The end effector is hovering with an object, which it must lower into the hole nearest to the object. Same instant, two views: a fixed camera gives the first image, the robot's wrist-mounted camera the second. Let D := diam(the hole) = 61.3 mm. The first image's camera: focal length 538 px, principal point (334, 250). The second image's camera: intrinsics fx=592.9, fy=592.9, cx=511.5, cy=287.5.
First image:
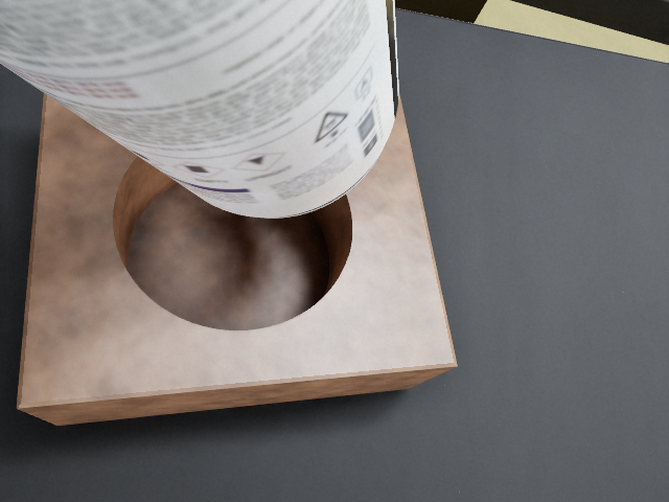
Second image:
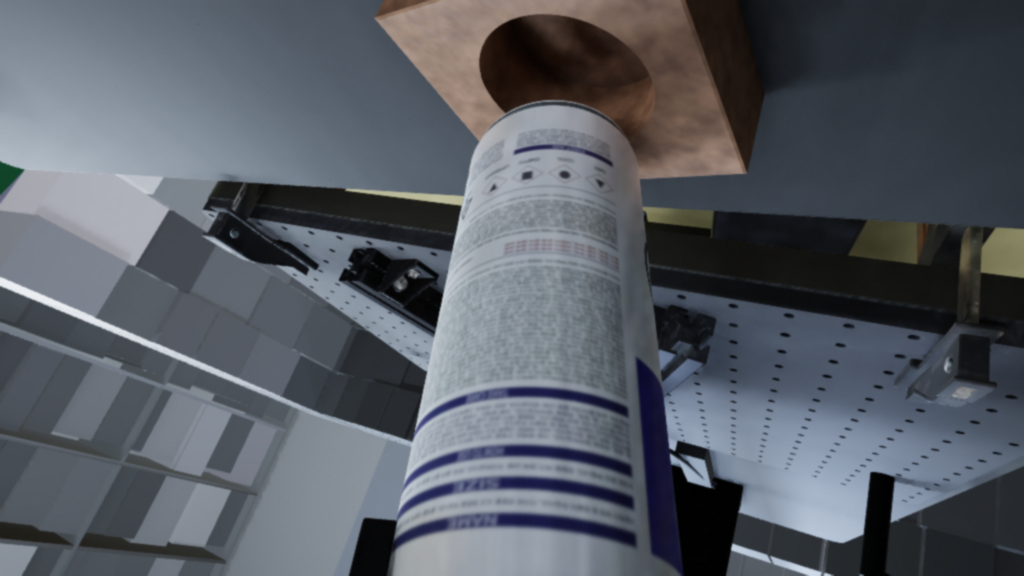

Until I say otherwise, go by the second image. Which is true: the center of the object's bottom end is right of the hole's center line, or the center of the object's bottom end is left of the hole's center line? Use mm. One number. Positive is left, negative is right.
-6.4
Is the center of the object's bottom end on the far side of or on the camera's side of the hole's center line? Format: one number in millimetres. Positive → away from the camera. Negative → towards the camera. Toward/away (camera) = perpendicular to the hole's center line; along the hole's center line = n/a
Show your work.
The second image: leading end at (553, 171), hole at (564, 88)
The first image: leading end at (278, 105), hole at (239, 215)
Let g be the gap along the axis, d the offset away from the second image's camera, and s the offset to the right in the second image
s ≈ 6.4 mm
In the second image it looks 28.1 mm out along the axis: 0.78 g + 0.63 d - 0.01 s = 28.1
In the first image it looks 5.7 mm across the axis (right is positive): 0.48 d - 0.88 s = 5.7
Solving: g = 17.0 mm, d = 23.6 mm
Final answer: 23.6
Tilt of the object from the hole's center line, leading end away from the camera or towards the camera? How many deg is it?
24° away
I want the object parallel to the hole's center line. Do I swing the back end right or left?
left
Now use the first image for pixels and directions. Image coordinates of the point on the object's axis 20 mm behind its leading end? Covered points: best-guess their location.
(256, 66)
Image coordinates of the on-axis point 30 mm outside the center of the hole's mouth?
(248, 152)
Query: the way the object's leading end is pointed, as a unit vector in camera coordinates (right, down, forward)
[0.14, 0.16, 0.98]
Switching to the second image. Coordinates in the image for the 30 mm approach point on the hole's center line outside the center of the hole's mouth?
(537, 160)
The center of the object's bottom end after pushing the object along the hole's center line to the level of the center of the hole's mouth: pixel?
(567, 133)
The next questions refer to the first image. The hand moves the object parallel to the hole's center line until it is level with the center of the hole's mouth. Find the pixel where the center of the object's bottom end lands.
(270, 144)
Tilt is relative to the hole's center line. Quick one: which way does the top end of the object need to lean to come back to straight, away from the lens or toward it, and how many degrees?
Away from the lens, 17°
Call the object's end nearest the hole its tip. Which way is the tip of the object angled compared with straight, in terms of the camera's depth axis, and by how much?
Away from the camera, 17°
